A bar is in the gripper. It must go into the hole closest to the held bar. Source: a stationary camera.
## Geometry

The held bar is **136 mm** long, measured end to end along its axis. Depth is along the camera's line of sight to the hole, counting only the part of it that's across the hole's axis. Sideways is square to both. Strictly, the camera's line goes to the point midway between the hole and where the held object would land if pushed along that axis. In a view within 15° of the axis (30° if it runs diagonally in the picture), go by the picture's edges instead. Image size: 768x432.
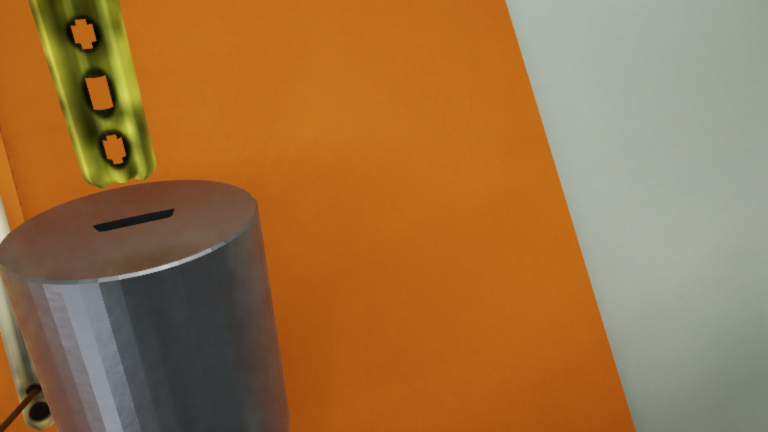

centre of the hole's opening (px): (135, 220)
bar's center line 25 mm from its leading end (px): (89, 54)
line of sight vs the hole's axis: 69°
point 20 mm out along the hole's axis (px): (112, 128)
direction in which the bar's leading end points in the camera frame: [0.00, 0.86, 0.51]
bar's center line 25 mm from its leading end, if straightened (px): (91, 51)
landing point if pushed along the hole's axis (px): (135, 230)

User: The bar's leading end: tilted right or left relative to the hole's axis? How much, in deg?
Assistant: right, 1°

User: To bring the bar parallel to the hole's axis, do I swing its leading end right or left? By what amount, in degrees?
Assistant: left, 1°

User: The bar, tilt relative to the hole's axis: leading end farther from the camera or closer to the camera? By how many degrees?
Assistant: farther, 7°

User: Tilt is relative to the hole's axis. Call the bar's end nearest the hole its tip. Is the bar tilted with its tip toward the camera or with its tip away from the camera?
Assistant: It's tilted 7° with its tip away from the camera.

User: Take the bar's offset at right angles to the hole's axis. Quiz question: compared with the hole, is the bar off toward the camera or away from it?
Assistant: Toward it

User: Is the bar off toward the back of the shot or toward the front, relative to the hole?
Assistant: Toward the front
